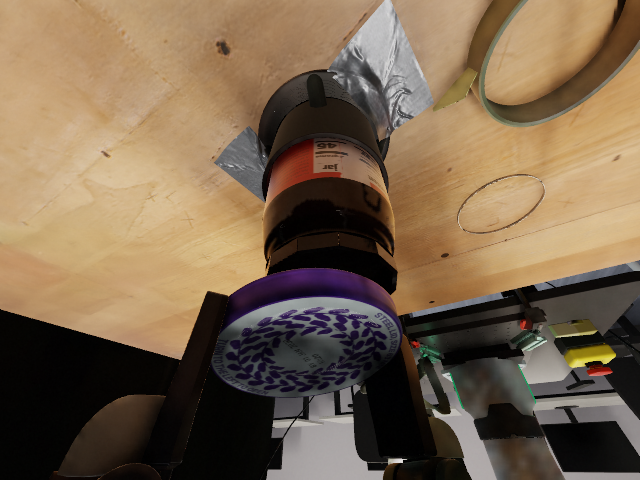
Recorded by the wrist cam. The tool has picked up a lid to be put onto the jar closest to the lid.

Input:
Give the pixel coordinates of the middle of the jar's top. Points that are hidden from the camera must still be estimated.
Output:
(330, 288)

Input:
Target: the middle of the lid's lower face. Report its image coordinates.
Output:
(307, 333)

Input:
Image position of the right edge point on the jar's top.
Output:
(397, 287)

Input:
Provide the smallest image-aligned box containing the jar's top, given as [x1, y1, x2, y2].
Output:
[263, 245, 397, 317]

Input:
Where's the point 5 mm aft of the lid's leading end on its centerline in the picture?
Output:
(308, 346)

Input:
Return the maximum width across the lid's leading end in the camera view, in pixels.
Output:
186

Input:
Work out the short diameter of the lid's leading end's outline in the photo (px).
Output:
107

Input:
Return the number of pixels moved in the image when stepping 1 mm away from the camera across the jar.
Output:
1.1

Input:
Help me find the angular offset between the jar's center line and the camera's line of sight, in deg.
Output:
60

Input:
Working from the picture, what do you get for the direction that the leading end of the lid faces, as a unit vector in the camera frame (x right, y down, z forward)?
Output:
[-0.12, -0.60, 0.79]

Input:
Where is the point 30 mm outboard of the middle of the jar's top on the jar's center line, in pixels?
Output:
(334, 360)

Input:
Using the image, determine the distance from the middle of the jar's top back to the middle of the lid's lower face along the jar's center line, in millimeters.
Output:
22.1

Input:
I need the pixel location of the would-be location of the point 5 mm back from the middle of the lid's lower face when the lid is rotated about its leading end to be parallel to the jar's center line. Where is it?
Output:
(306, 347)

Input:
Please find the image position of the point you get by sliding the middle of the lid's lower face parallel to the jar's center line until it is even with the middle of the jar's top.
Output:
(308, 281)

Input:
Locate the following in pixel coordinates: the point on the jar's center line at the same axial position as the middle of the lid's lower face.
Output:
(333, 339)

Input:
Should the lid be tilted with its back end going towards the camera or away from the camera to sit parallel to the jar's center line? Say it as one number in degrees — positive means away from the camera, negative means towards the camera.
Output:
11

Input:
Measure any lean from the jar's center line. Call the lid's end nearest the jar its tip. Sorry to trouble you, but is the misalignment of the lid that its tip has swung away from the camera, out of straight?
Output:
Yes

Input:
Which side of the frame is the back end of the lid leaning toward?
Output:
Right

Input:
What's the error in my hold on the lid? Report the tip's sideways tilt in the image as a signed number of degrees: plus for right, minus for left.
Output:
-6°

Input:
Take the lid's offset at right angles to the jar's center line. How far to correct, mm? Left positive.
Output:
-9.8 mm

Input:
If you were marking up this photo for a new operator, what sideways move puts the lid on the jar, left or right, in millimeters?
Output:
Right, 9.8 mm

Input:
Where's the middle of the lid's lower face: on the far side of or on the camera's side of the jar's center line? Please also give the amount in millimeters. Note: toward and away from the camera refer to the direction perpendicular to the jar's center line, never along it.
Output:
6.5 mm to the camera's side

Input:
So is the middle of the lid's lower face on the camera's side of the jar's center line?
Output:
yes
